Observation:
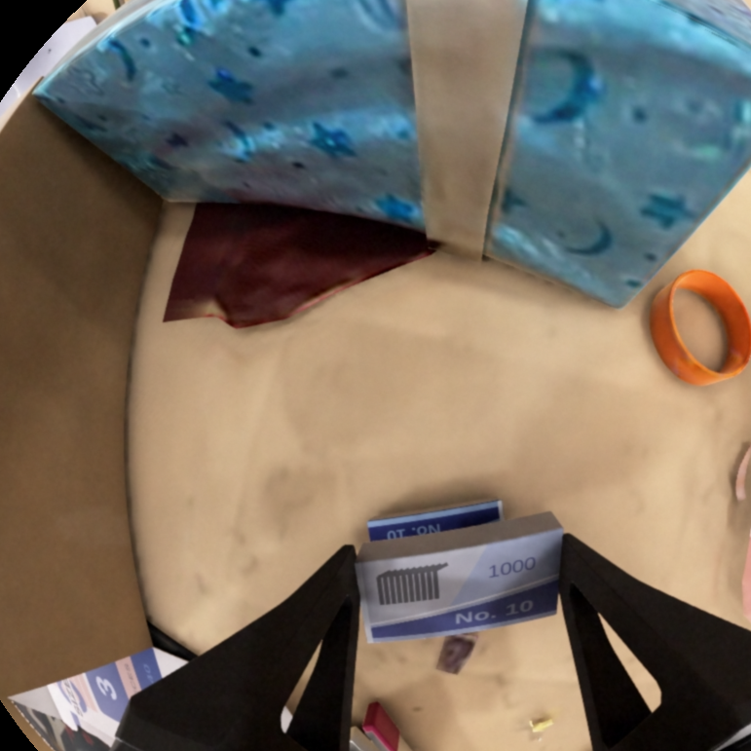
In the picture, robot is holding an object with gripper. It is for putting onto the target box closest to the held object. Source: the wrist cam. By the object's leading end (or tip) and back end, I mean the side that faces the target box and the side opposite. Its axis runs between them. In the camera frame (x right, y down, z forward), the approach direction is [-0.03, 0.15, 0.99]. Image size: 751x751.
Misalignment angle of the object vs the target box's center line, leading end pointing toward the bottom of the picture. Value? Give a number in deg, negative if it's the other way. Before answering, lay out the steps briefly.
Leading end at (457, 572)
10 mm back along its center line: (458, 589)
If it were straight, that would be at (458, 581)
The difference has a component of 8.2 px toward the bottom of the picture
At about 3.04 px/mm, that's 8.2 / 3.04 = 2.7 mm
Its back end leans asin(2.7 / 10) = 16° that way, so its leading end points toward the top of the picture
Final answer: -16
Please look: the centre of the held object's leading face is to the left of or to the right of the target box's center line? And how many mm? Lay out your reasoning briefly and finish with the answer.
Leading end at (457, 572), target box at (440, 553)
Gap along the axis ≈ 24.7 mm
Pushed straight on, it lands at (455, 553)
Its miss has a component of 15.2 px to the right
Scale that way ≈ 2.59 px/mm
Offset = 15.2 / 2.59 = 5.9 mm
Final answer: right, 5.9 mm
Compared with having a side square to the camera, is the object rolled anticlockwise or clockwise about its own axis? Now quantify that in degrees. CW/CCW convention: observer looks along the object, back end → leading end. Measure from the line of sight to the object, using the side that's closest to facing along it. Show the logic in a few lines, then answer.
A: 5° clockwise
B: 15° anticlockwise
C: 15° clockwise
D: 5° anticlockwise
Across its leading end, its midline runs from (362, 583) to (553, 553)
Square to the camera, that would run from (360, 576) to (553, 560)
So it's rolled about 5° anticlockwise
Final answer: D
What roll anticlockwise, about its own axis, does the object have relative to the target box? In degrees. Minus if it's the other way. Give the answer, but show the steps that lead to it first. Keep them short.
Across its leading end, its midline runs from (362, 583) to (553, 553)
Matched to the target box, that would run from (361, 583) to (553, 553)
So it's rolled about 0°
Final answer: 0
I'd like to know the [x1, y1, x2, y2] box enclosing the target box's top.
[363, 498, 515, 602]
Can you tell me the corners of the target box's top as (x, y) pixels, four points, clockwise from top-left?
(363, 520), (501, 498), (515, 581), (380, 602)
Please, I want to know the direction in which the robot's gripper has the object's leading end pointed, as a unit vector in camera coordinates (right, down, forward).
[-0.05, -0.12, 0.99]
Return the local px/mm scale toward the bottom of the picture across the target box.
2.4
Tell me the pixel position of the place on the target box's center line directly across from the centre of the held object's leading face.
(438, 572)
